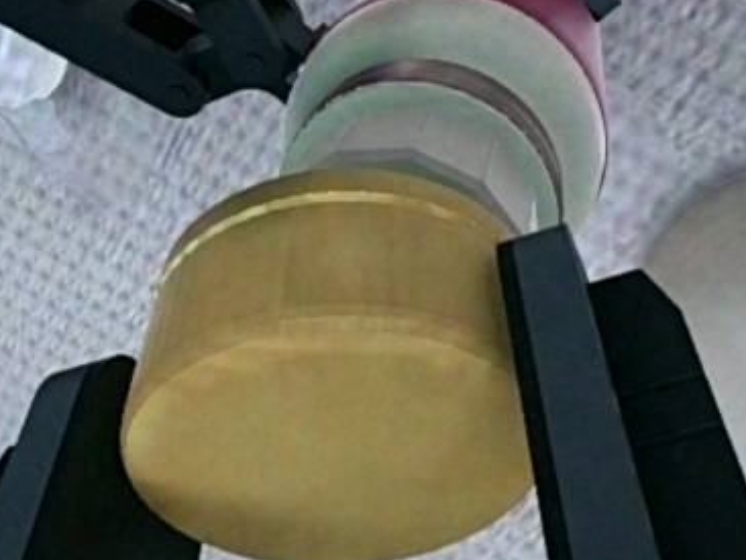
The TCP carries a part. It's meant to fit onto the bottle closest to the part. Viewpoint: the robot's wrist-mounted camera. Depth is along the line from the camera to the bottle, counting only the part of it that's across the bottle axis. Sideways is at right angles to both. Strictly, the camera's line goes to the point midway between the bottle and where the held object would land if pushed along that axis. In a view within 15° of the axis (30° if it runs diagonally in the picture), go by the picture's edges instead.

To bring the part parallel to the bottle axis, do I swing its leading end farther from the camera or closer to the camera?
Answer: farther
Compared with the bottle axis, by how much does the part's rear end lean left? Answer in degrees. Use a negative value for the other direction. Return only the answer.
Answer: -16
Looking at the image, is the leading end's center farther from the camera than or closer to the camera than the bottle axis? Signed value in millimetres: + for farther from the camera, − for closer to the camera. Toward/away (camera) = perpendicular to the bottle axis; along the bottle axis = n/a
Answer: -1
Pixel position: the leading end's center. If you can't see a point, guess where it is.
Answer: (350, 305)
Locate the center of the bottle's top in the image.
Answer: (392, 279)
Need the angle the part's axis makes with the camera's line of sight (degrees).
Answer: 51
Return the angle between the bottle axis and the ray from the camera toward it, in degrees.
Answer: 36
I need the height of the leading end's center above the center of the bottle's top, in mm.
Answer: 8
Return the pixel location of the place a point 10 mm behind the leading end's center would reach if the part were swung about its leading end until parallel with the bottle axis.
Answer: (323, 367)
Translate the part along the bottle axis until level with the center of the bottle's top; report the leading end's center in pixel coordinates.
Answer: (368, 263)
